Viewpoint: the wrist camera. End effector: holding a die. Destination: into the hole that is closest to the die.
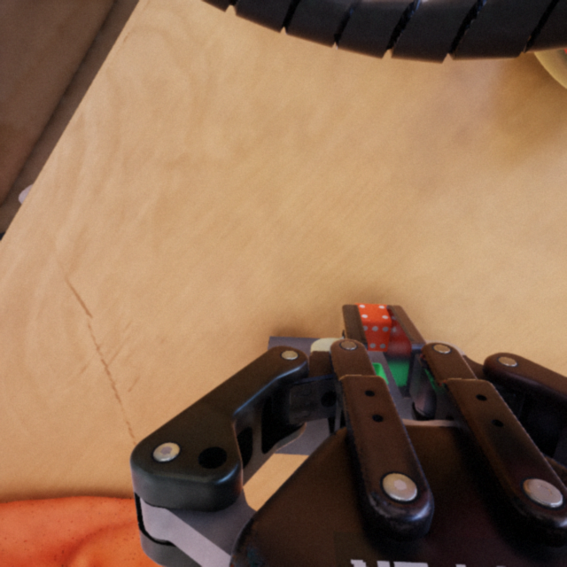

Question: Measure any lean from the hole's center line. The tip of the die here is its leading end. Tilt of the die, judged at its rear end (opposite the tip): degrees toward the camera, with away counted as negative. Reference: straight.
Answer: 7°
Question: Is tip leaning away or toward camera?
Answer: away
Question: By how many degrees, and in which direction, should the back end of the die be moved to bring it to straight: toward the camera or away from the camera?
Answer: 7°, away from the camera
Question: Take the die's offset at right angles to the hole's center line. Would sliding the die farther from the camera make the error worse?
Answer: Yes
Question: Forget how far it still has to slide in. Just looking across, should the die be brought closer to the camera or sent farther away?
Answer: closer
